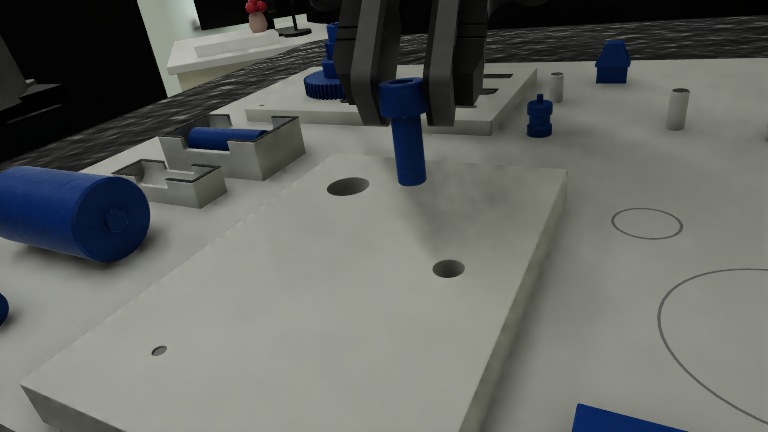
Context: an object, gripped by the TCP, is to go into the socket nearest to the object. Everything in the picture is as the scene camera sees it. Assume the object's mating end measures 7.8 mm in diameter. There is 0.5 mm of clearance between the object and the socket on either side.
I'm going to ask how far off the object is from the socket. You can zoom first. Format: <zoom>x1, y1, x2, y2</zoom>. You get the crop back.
<zoom>300, 20, 600, 320</zoom>
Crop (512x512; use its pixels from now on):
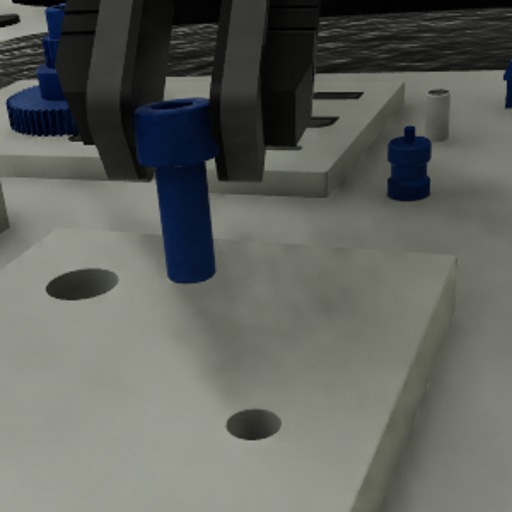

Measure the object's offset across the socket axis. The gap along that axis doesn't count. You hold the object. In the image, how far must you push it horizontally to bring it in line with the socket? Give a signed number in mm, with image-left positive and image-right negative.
-8 mm

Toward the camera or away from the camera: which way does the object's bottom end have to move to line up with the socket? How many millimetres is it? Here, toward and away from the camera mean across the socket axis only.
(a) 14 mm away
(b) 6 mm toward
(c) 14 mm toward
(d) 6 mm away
b

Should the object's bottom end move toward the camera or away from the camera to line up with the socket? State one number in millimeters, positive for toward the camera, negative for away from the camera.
6

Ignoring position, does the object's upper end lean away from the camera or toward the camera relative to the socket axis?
Away

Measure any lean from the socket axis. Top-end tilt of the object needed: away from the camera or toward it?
The top end needs tilting 5° toward the camera.

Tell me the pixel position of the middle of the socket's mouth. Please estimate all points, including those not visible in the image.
(253, 423)

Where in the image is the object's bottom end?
(192, 276)

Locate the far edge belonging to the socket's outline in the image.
(251, 408)

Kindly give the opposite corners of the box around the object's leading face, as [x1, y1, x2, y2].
[167, 268, 216, 284]

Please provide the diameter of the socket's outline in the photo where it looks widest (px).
54

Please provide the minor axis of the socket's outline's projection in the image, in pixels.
30

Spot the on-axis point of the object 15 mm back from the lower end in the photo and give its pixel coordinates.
(181, 183)

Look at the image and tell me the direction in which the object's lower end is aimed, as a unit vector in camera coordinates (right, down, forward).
[0.12, 0.92, 0.38]

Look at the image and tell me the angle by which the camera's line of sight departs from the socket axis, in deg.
56

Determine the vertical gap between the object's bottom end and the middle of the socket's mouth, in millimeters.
25

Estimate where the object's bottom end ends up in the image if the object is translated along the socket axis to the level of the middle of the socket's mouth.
(205, 407)

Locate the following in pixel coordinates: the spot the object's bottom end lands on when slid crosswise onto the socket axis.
(243, 287)

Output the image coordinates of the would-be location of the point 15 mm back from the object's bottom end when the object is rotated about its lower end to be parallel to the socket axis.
(182, 186)
